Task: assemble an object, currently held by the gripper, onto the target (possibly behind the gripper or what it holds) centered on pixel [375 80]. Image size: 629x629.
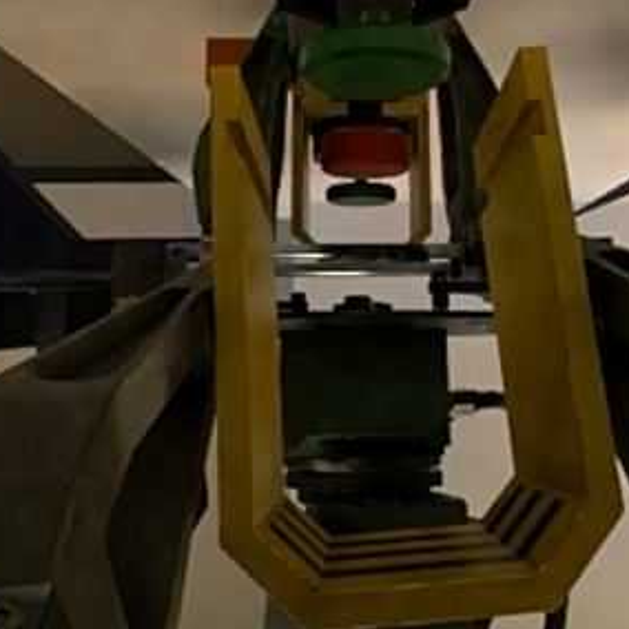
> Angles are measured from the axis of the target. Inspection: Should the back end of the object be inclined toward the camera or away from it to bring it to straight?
The back end should be inclined 8° away from the camera.
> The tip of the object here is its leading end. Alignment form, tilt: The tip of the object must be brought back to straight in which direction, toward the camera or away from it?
The tip must be brought back 8° toward the camera.
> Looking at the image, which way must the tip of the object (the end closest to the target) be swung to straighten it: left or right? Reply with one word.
right
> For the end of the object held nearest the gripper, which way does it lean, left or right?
right
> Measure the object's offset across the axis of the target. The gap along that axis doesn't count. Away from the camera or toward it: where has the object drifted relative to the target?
Toward it
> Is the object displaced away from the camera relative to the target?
No
